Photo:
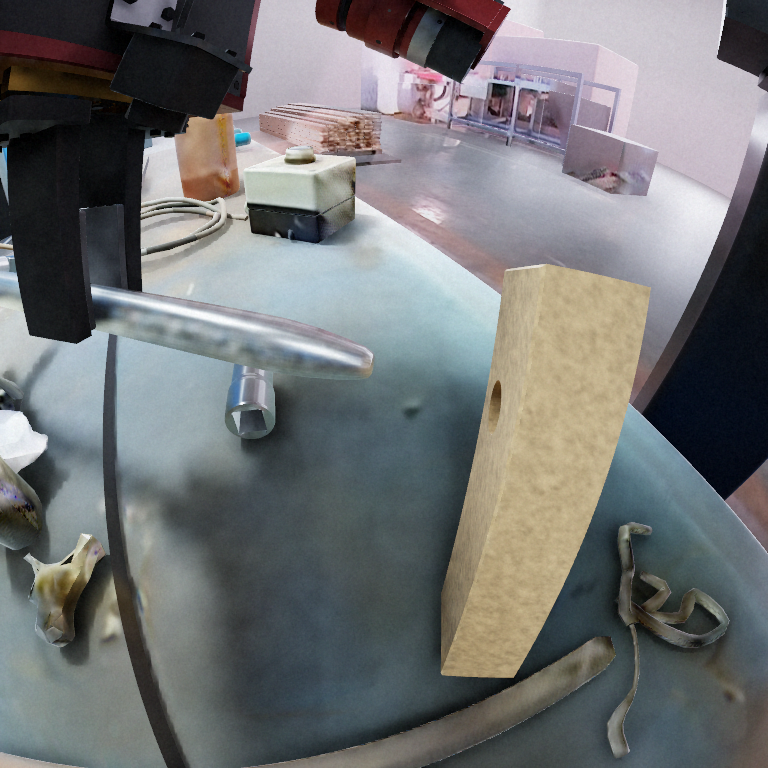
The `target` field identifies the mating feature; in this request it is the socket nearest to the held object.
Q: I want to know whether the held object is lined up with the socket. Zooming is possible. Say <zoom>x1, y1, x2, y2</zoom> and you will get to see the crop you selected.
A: <zoom>220, 200, 570, 550</zoom>
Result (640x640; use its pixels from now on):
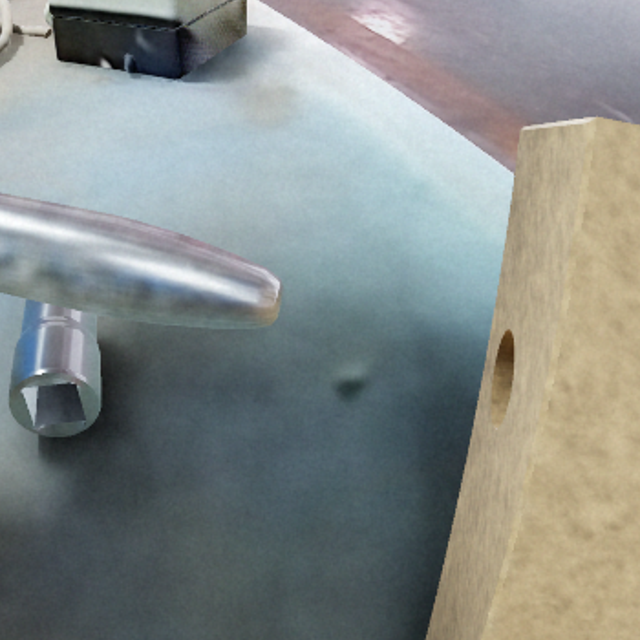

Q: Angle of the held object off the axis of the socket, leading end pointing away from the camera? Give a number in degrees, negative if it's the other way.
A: 2

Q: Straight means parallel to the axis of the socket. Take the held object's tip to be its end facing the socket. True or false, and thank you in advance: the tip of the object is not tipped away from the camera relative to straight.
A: False

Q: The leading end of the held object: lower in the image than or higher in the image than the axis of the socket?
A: higher

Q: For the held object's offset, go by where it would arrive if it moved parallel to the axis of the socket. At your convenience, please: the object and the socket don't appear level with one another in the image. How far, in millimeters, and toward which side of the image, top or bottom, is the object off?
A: Toward the top, 6.2 mm

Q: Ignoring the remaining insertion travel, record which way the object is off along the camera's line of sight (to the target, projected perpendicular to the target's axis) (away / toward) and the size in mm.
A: Away, 6.4 mm

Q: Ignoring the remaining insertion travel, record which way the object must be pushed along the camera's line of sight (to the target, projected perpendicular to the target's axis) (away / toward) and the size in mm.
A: Toward, 6.4 mm

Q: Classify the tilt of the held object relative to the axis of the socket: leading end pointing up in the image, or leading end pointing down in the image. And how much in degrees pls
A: 5° down

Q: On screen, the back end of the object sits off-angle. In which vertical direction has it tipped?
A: Up
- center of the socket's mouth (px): [502, 379]
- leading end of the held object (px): [280, 303]
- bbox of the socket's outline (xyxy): [490, 329, 514, 428]
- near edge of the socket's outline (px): [512, 382]
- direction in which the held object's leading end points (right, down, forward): [0.97, 0.22, -0.04]
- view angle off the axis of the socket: 78°
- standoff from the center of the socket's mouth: 30.2 mm
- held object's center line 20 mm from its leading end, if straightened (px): [141, 286]
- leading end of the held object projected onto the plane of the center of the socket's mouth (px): [498, 331]
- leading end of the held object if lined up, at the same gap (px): [268, 349]
